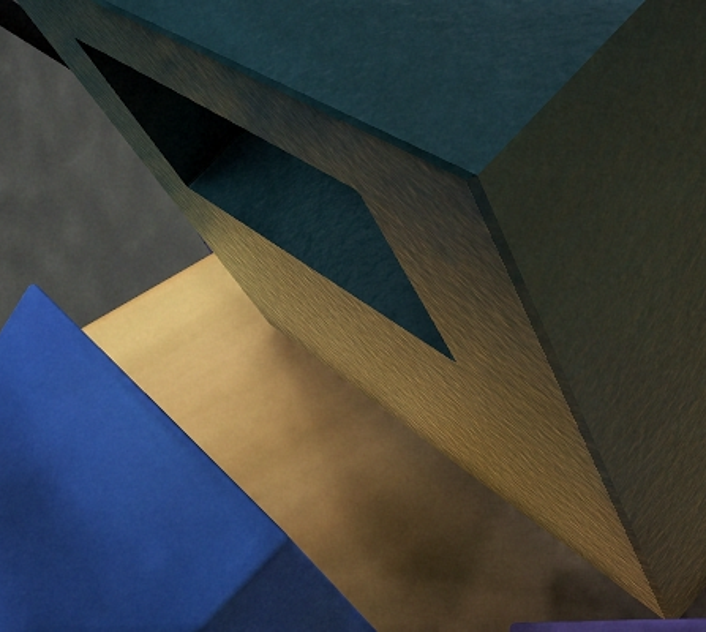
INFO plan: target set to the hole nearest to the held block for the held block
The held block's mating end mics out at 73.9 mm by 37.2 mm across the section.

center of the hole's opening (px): [251, 188]
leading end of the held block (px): [198, 448]
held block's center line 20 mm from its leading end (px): [104, 540]
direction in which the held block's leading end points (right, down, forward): [0.71, -0.69, 0.18]
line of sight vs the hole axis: 78 degrees
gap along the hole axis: 34.8 mm
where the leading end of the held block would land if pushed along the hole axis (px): [348, 292]
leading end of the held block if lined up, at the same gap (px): [92, 345]
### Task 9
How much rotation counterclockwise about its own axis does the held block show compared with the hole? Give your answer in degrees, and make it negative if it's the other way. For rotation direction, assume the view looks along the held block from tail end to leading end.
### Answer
-1
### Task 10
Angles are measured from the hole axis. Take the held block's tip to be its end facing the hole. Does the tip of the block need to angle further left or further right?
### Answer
Further left
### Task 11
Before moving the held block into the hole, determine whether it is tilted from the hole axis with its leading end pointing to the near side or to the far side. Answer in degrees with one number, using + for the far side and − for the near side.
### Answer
1
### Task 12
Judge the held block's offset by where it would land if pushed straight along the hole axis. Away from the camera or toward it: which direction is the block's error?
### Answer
Away from the camera.
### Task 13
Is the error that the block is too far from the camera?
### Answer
Yes
